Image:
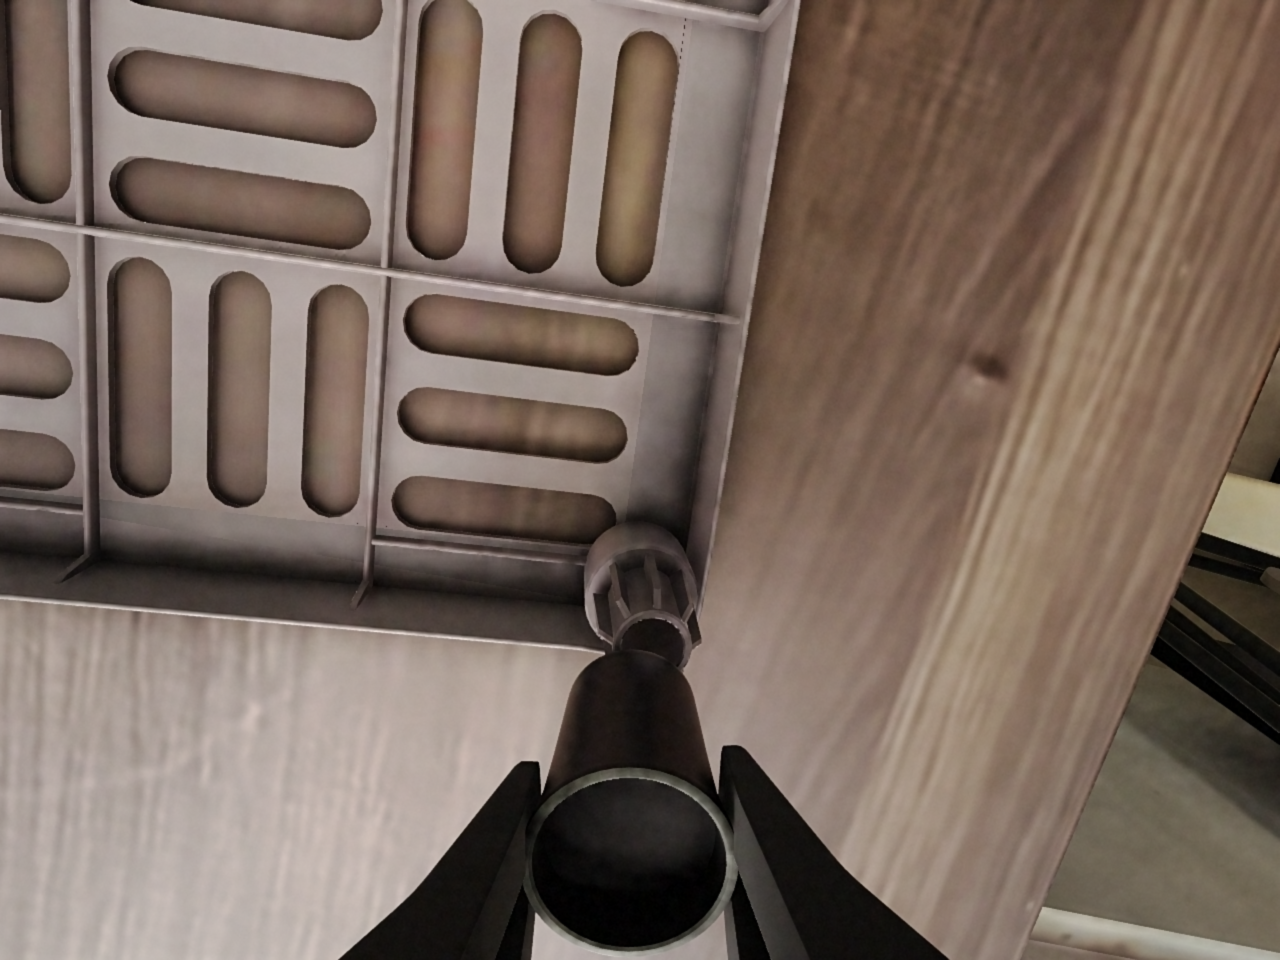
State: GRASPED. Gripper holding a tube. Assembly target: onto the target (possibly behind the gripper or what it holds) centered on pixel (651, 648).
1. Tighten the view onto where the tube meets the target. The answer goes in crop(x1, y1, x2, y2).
crop(440, 520, 860, 940)
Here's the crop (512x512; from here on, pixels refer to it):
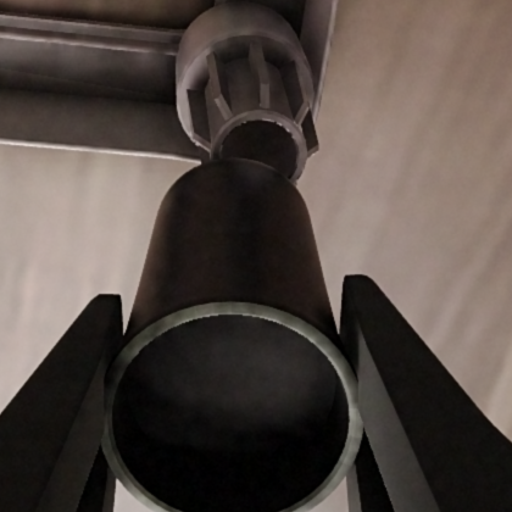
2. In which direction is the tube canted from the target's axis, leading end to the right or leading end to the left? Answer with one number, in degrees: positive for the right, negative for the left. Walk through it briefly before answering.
Leading end at (233, 224)
30 mm back along its center line: (231, 358)
If it were straight, that would be at (252, 359)
The difference has a component of 20.1 px to the left
At about 8.78 px/mm, that's 20.1 / 8.78 = 2.3 mm
Its rear end leans asin(2.3 / 30) = 4° that way, so its leading end points to the right
Answer: 4
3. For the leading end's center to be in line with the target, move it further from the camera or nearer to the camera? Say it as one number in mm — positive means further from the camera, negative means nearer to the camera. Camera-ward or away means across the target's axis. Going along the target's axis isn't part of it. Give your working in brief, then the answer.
Leading end at (233, 224), target at (258, 156)
Gap along the axis ≈ 1.4 mm
Pushed straight on, it lands at (232, 220)
Its miss has a component of 57.8 px further from the camera
Scale that way ≈ 6.2 px/mm
Offset = 57.8 / 6.2 = 9.3 mm
Answer: -9.3
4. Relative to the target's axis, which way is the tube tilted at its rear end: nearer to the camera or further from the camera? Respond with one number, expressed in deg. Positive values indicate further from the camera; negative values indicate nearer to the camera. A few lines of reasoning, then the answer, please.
Leading end at (233, 224)
30 mm back along its center line: (231, 358)
If it were straight, that would be at (252, 359)
The difference has a component of 4.5 px nearer to the camera
At about 7.63 px/mm, that's 4.5 / 7.63 = 0.6 mm
Its rear end leans asin(0.6 / 30) = 1° that way, so its leading end points further from the camera
Answer: -1
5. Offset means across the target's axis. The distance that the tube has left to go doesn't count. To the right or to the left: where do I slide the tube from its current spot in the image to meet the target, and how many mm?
To the right, 5.4 mm
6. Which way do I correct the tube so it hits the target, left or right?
right
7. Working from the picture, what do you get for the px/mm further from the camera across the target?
6.3
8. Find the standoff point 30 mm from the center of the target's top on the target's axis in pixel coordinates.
(284, 272)
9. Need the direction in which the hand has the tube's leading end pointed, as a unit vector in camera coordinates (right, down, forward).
[0.00, -0.21, 0.98]
